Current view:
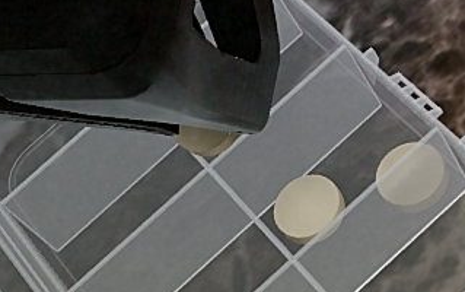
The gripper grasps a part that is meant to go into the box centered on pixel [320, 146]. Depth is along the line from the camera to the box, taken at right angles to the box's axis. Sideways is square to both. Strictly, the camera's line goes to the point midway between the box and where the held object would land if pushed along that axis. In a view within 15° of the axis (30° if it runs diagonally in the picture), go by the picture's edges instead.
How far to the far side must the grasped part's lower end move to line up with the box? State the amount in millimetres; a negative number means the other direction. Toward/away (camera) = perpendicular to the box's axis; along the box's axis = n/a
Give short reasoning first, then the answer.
Leading end at (214, 124), box at (320, 146)
Gap along the axis ≈ 3.8 mm
Pushed straight in, it lands at (224, 135)
Its miss has a component of 67.9 px to the far side
Scale that way ≈ 4.76 px/mm
Offset = 67.9 / 4.76 = 14.3 mm
Answer: -14.3
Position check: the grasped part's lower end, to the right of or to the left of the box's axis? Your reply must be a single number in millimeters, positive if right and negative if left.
-11.3
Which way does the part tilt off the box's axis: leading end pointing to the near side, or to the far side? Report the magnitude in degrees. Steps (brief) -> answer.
If it were straight, the part would be seen about 41° from end-on
It's seen about 31° from end-on
Its upper end leans 41 - 31 = 10° to the near side, so its leading end points to the far side
Answer: 10° to the far side
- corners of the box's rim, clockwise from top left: (211, 166), (345, 46), (435, 125), (293, 255)
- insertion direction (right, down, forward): [0.35, 0.52, 0.78]
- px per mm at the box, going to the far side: 4.9
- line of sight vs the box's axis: 37°
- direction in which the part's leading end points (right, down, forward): [0.36, 0.30, 0.88]
